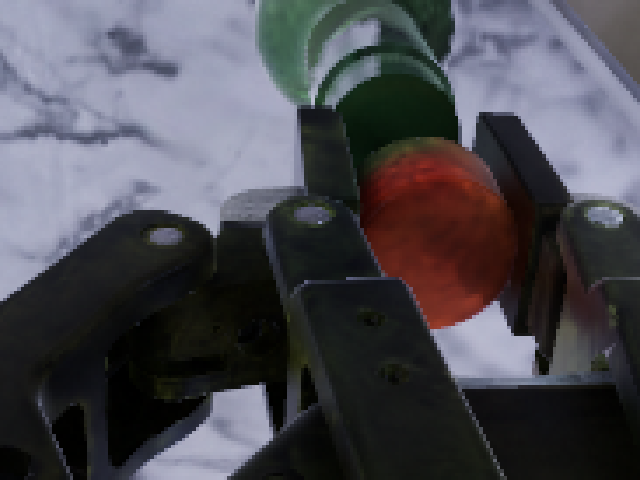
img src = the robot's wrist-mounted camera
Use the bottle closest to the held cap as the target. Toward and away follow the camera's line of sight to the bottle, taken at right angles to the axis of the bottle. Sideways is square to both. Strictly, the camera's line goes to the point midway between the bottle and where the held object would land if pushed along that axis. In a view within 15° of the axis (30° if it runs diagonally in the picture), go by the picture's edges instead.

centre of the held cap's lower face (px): [418, 210]
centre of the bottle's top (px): [394, 139]
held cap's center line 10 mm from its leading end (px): [429, 242]
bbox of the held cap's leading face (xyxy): [337, 135, 497, 281]
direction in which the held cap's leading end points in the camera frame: [-0.01, -0.40, 0.92]
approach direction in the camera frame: [0.03, -0.32, 0.95]
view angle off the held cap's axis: 30°
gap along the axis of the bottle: 10.8 mm
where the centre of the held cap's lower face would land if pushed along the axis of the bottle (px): [409, 185]
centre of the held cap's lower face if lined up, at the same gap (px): [402, 162]
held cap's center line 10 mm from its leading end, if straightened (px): [427, 237]

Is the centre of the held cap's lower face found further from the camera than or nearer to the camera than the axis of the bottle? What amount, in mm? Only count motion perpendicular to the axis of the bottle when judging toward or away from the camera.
8.6 mm further

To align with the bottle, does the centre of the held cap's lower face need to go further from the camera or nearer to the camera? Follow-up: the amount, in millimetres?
8.6 mm nearer

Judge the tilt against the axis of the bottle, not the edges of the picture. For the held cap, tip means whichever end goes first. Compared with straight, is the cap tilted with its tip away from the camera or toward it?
It's tilted with its tip toward the camera.
